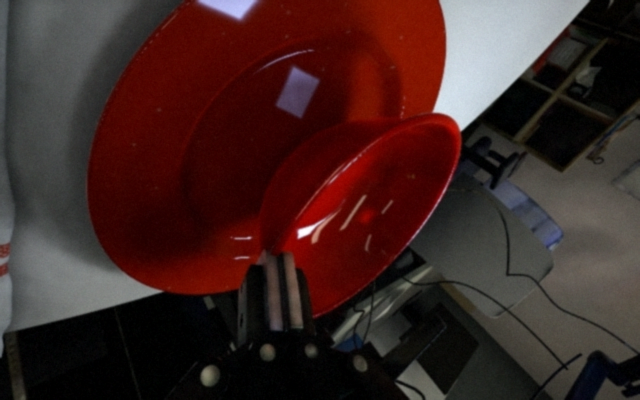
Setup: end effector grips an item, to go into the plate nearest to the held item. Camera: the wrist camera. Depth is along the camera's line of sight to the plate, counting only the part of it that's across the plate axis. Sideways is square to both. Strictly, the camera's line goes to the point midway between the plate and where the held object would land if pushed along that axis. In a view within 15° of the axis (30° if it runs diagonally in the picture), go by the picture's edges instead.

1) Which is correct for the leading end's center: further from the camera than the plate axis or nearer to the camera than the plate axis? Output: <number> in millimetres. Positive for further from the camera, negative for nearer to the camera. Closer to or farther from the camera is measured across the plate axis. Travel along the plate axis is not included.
9.9
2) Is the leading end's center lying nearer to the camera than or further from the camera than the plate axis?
further
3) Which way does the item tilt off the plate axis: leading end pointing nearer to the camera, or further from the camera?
further
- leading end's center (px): (320, 186)
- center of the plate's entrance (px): (310, 178)
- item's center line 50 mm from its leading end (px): (367, 229)
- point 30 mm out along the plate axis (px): (336, 205)
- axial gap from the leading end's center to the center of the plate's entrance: 4.9 mm
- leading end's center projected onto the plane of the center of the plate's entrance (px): (316, 182)
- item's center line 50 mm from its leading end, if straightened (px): (364, 234)
